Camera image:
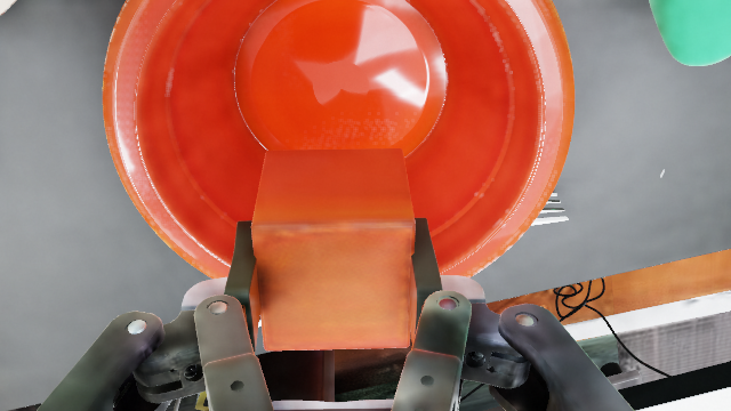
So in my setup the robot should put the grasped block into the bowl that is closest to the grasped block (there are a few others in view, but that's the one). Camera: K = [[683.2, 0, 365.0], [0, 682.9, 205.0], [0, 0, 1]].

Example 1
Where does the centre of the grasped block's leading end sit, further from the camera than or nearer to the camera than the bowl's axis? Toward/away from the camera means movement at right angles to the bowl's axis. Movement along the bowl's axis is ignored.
Further
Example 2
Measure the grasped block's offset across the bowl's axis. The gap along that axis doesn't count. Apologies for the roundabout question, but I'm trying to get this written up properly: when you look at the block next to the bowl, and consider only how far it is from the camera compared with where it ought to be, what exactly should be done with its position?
Move it closer to the camera
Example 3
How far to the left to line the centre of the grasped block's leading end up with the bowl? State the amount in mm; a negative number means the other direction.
-2.4
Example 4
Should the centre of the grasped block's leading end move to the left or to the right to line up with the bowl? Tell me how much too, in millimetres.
2.4 mm right
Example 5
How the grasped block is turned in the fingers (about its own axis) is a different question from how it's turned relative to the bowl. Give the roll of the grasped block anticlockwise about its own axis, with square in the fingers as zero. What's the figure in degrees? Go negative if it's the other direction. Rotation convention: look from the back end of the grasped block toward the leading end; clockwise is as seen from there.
0.6
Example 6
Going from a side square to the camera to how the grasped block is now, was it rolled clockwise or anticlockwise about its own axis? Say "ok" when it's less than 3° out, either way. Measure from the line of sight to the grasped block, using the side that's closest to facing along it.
ok
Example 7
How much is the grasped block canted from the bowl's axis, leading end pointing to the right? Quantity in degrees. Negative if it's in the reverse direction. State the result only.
0.5
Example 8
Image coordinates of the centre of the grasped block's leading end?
(336, 208)
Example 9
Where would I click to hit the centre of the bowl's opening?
(341, 139)
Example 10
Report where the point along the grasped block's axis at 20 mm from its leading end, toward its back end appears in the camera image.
(335, 240)
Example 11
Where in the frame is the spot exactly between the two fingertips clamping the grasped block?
(335, 242)
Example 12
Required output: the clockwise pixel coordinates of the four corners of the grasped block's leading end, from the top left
(265, 148), (403, 146), (399, 261), (275, 263)
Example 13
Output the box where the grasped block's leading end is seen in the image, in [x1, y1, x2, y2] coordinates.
[265, 146, 403, 263]
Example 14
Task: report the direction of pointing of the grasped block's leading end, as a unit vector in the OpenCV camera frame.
[-0.03, -0.53, 0.85]
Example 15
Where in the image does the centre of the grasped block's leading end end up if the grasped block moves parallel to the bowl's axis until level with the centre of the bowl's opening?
(335, 169)
